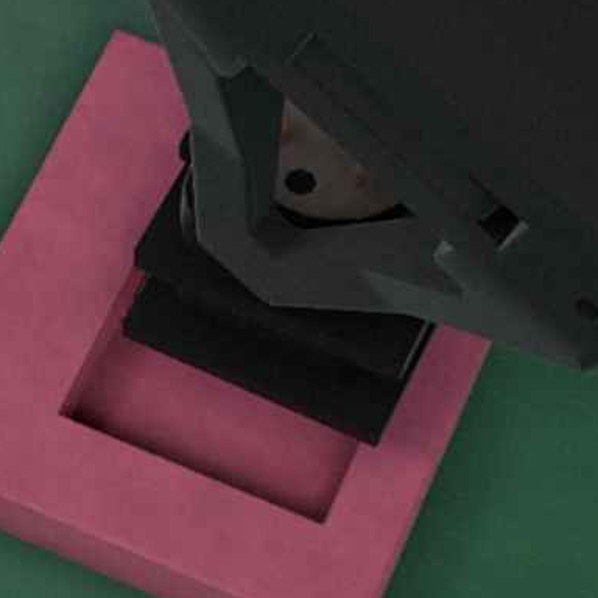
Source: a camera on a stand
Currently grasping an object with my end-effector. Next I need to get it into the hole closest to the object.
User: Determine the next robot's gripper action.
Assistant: Tilt the object's upper end 4.3° toward the viewer, pivoting on its bottom. Turn it 2.2° anticlockwise, as seen from its upper end. Move the object 7.7 mm to the left and 7.8 mm toward the viewer. Then push it straight in.

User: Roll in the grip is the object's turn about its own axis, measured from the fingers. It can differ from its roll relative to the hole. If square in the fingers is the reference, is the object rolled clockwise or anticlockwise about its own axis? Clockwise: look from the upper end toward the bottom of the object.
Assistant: anticlockwise

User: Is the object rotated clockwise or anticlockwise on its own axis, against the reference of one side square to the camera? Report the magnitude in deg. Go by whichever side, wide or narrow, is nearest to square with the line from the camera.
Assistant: clockwise, 15.5°

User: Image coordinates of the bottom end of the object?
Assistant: (308, 277)

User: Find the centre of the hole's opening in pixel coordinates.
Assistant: (248, 341)

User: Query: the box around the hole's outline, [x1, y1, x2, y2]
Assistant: [56, 172, 437, 525]

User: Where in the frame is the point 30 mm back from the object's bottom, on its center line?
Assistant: (329, 162)

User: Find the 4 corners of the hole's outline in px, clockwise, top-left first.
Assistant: (180, 172), (437, 270), (323, 525), (56, 414)

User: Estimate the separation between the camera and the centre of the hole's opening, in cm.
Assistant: 33.1 cm

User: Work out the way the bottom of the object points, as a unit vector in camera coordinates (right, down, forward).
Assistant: [0.02, 0.49, 0.87]

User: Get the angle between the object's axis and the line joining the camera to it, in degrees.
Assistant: 32.3°

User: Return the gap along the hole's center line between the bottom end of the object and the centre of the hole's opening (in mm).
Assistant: 8.0 mm

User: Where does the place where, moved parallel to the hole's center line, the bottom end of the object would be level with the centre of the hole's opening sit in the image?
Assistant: (305, 301)

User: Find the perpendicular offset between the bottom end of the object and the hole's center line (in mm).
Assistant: 11.0 mm
